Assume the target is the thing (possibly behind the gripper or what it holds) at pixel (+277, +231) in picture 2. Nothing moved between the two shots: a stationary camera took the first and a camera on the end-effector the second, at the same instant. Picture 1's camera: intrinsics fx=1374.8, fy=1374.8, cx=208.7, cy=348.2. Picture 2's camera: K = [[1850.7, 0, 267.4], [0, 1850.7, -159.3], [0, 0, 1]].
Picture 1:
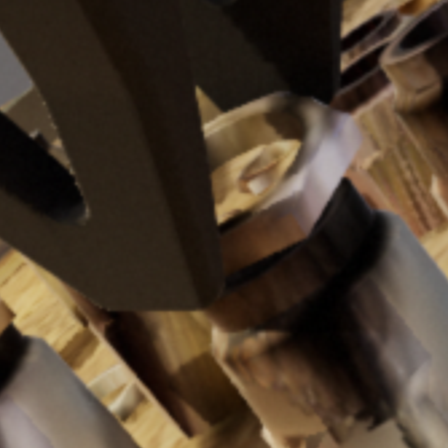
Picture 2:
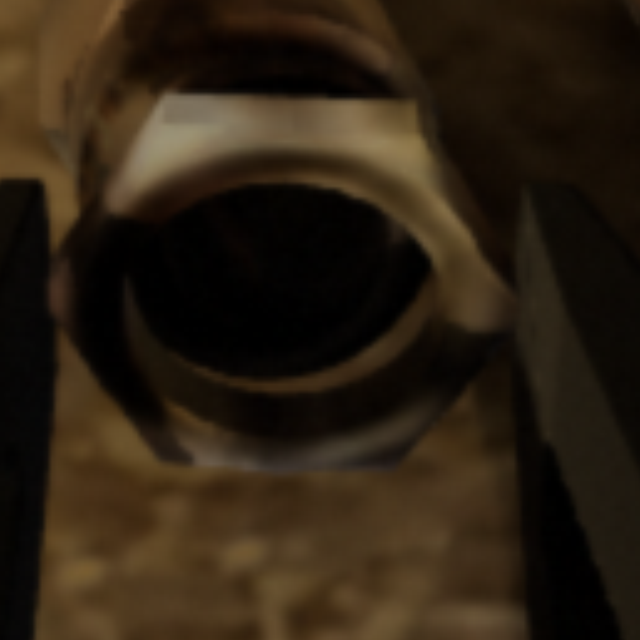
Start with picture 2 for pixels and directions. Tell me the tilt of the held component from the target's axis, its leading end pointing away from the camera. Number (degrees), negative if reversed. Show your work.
Leading end at [283, 272]
10 mm back along its center line: [282, 385]
If it were straight, that would be at [307, 352]
The difference has a component of 26.8 px away from the camera
At about 16.01 px/mm, that's 26.8 / 16.01 = 1.7 mm
Its tail end leans asin(1.7 / 10) = 10° that way, so its leading end points toward the camera
Answer: -10

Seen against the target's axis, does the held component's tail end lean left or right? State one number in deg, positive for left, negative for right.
11
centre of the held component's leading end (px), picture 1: [240, 200]
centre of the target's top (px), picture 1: [269, 238]
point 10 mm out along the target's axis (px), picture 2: [298, 303]
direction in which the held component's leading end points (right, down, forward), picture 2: [0.02, -0.43, 0.90]
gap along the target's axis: 5.3 mm
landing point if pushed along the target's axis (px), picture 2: [272, 234]
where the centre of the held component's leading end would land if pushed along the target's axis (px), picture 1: [269, 239]
